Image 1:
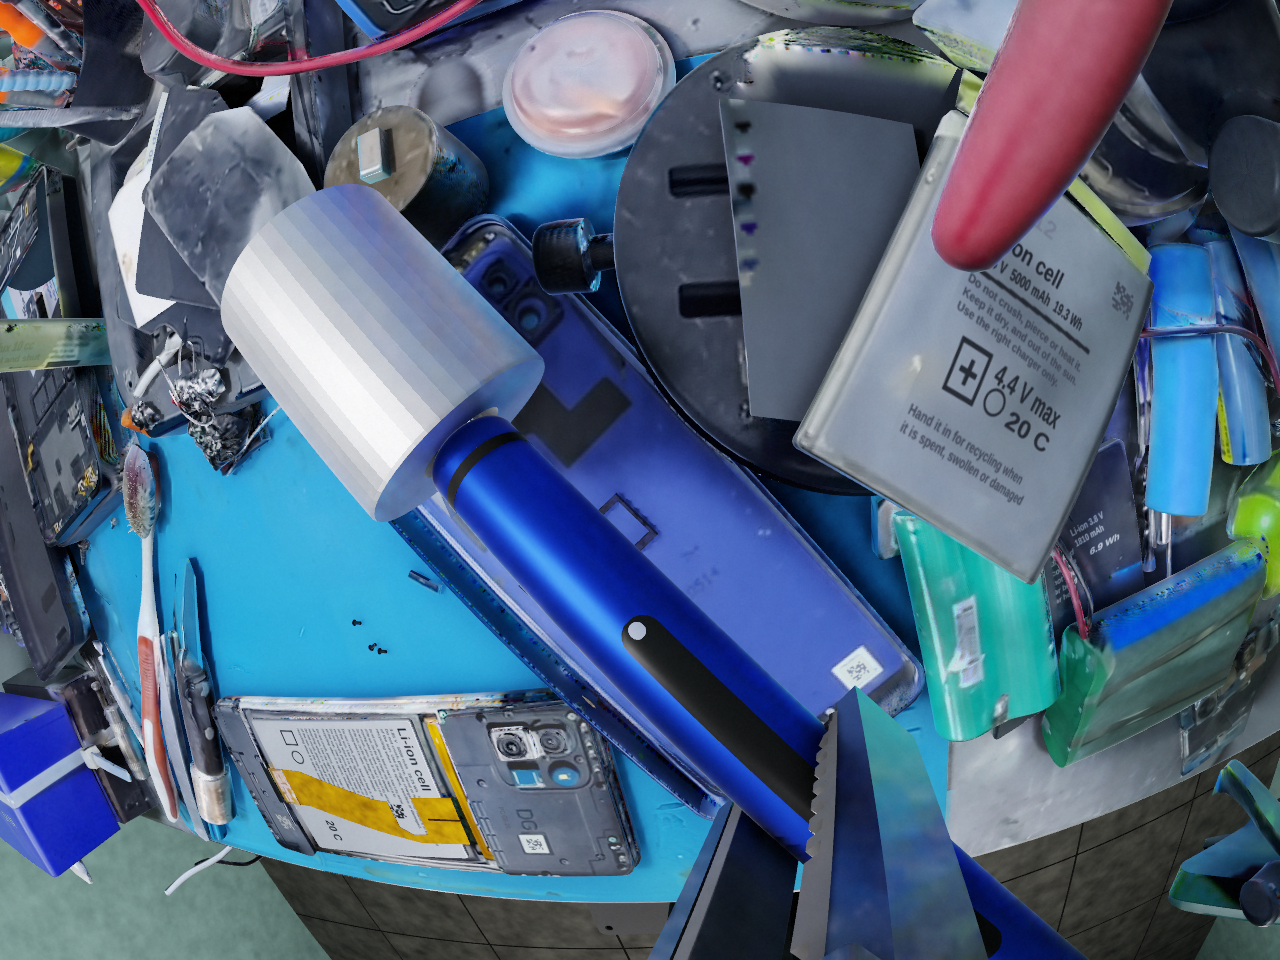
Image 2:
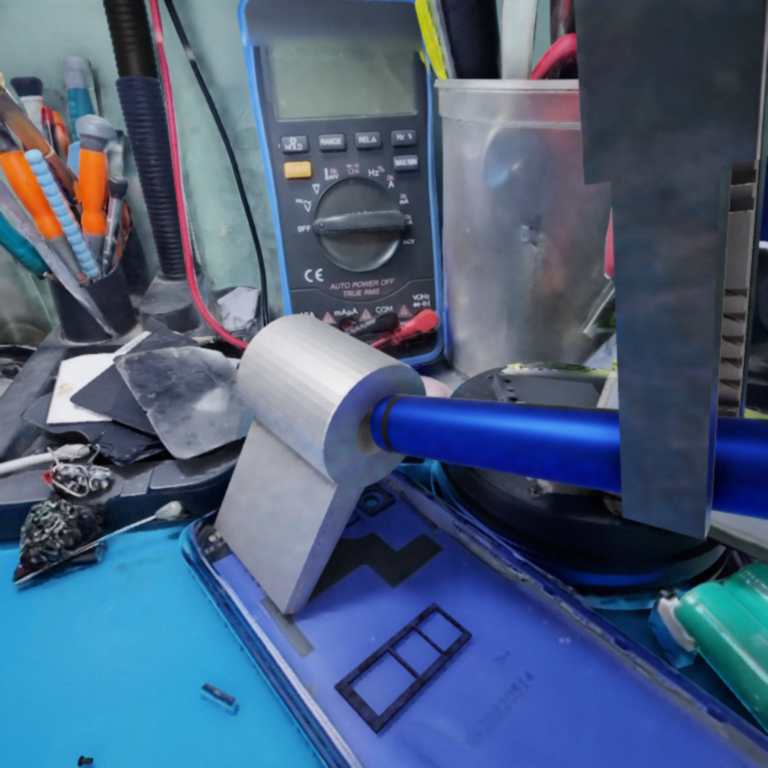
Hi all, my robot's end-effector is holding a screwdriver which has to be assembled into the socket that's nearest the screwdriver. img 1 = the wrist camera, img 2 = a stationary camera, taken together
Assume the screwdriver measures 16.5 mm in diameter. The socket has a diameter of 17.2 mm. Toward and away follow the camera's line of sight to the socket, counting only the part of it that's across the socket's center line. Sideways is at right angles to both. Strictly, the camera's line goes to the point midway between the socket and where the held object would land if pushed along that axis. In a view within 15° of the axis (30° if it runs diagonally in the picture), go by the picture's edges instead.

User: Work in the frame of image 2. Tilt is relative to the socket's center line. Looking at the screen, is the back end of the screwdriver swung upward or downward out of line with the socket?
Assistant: upward
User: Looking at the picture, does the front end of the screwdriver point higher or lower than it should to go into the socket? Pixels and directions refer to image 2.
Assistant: lower
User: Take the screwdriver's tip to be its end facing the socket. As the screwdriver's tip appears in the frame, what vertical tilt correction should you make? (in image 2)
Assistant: Tip tilted up
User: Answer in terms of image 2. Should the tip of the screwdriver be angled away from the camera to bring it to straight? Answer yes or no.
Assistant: no
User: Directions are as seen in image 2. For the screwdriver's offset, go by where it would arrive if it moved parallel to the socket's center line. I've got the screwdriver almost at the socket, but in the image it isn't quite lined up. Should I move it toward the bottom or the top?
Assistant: bottom
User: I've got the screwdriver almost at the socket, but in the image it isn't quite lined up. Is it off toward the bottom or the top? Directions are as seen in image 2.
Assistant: top
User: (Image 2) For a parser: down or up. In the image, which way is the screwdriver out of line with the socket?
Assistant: up
